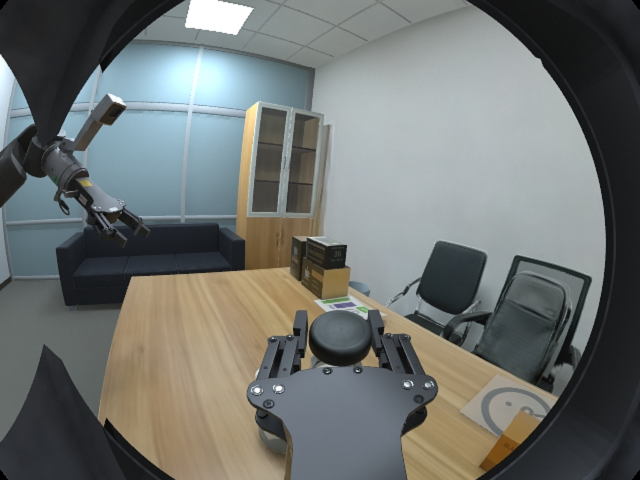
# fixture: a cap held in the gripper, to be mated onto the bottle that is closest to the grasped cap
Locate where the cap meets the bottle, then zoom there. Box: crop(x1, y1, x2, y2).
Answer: crop(290, 300, 390, 400)
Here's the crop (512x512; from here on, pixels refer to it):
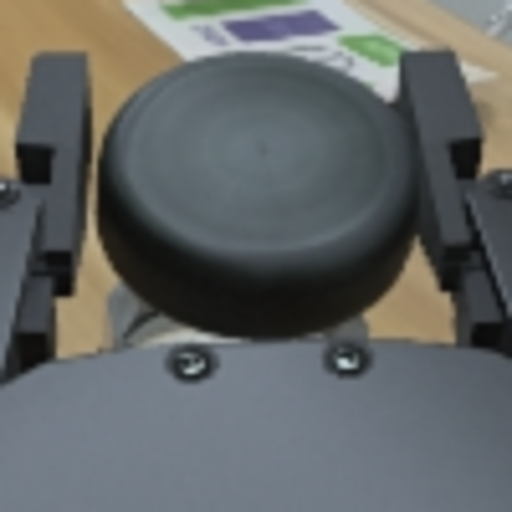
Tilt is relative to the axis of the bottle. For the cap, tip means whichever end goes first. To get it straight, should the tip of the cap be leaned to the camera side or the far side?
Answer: Lean it 16.8° to the camera side.
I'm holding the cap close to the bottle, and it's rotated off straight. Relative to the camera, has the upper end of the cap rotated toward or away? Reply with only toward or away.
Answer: toward
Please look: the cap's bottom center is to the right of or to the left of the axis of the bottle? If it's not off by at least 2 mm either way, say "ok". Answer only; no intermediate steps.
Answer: ok
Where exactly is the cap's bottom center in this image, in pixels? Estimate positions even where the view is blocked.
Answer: (255, 216)
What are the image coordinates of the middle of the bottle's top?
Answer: (239, 315)
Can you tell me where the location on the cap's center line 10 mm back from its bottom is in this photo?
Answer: (261, 164)
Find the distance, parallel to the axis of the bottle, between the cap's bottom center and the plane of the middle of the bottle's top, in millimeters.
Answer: 16.2 mm
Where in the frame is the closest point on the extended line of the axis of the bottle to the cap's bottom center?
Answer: (253, 217)
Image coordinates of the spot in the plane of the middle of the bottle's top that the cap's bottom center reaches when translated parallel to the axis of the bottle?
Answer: (241, 313)
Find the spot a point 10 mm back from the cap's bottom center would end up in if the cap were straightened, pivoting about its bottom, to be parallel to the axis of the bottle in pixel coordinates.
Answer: (264, 150)
